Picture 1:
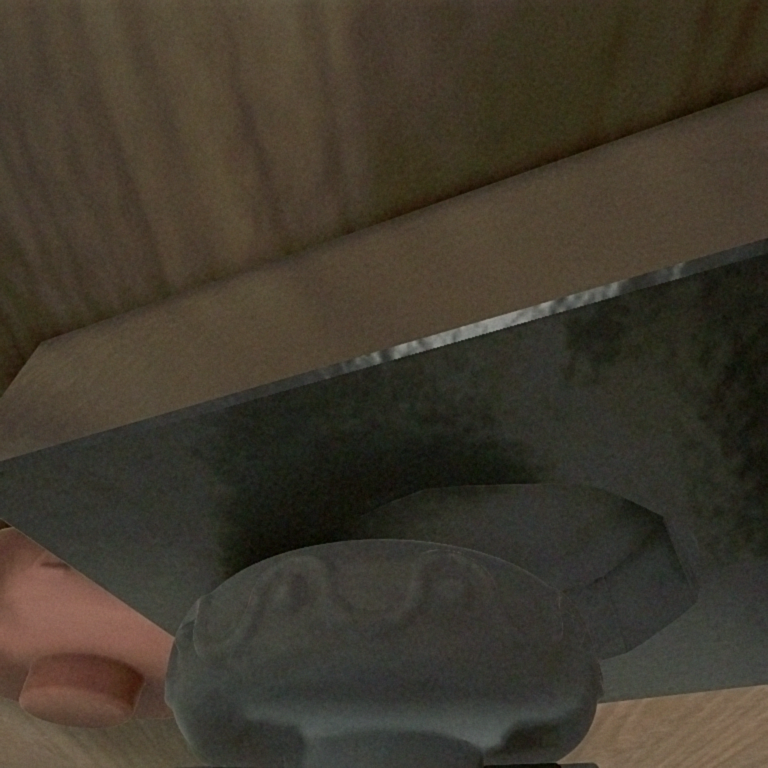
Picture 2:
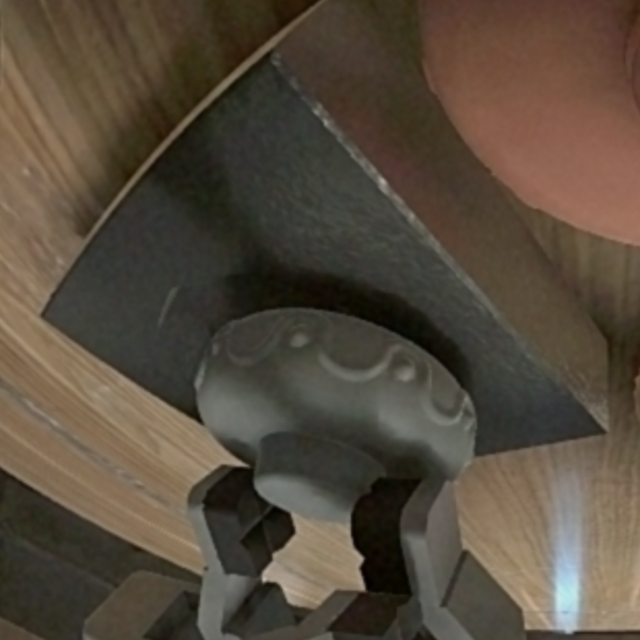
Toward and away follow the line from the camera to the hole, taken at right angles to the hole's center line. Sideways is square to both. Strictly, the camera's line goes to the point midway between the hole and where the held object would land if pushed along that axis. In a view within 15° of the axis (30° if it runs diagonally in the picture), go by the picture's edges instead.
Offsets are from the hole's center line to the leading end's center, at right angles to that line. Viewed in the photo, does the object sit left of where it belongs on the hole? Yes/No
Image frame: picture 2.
No
